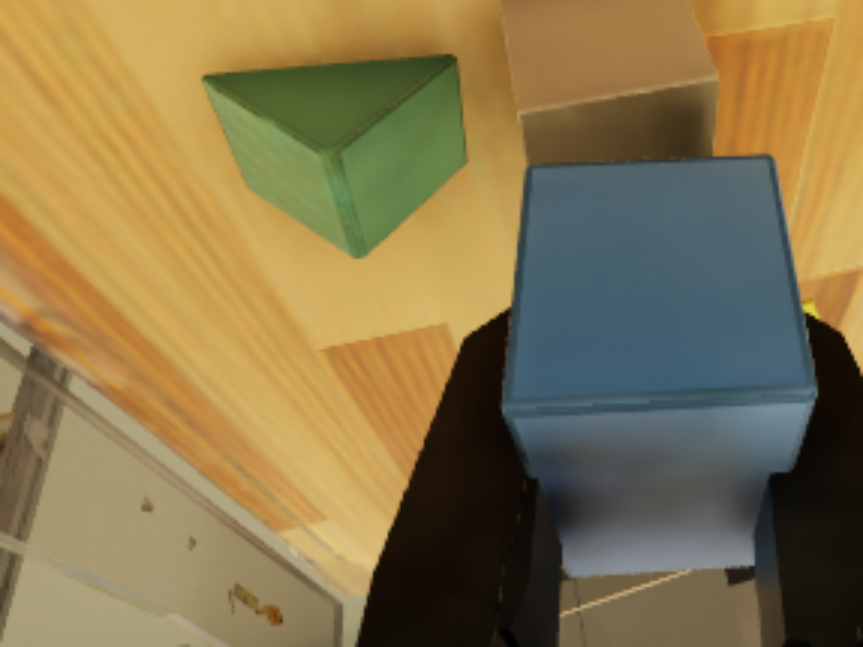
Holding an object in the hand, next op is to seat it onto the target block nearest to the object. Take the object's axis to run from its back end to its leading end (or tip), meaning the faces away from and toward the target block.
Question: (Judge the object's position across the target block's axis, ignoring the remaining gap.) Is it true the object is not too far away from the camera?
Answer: No
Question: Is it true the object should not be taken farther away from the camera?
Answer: Yes
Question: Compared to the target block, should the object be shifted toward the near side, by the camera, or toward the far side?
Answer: Toward the near side, 4.3 mm.
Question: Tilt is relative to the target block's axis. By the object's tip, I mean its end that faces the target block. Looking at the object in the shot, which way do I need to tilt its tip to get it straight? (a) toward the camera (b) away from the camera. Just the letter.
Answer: a
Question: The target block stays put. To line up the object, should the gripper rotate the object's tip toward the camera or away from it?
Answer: Rotate the tip 2° toward the camera.
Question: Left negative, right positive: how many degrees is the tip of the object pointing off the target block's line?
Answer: 11°
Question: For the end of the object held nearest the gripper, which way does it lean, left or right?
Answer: left
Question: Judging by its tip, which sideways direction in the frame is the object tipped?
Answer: Right
